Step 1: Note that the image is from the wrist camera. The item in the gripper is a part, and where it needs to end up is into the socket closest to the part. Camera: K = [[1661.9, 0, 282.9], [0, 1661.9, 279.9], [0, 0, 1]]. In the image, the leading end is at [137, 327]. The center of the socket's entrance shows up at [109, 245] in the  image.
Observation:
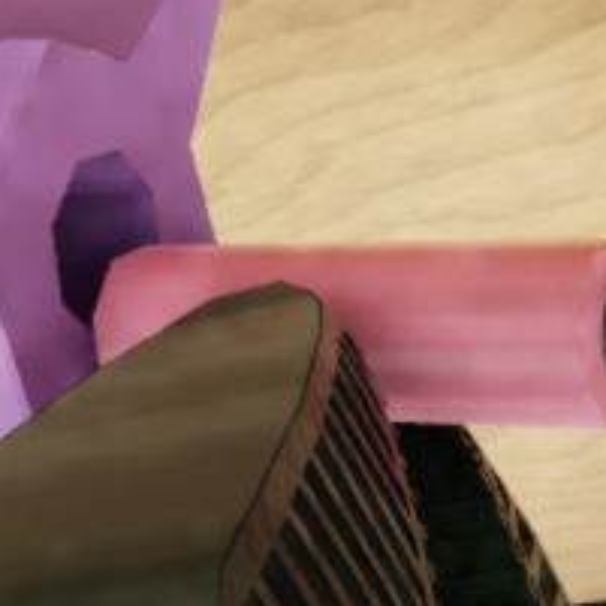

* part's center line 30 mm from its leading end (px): [501, 331]
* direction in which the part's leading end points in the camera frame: [-0.88, 0.00, 0.48]
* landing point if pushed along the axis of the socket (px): [119, 327]
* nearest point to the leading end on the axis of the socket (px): [128, 244]

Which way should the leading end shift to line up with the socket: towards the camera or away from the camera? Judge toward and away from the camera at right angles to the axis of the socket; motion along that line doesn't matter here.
towards

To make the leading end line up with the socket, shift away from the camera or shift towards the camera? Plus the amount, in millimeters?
towards, 1.5 mm

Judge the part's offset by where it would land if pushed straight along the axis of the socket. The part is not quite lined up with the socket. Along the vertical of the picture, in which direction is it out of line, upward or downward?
Downward

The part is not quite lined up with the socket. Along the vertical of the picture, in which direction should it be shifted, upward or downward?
Upward
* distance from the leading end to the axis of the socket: 6.6 mm
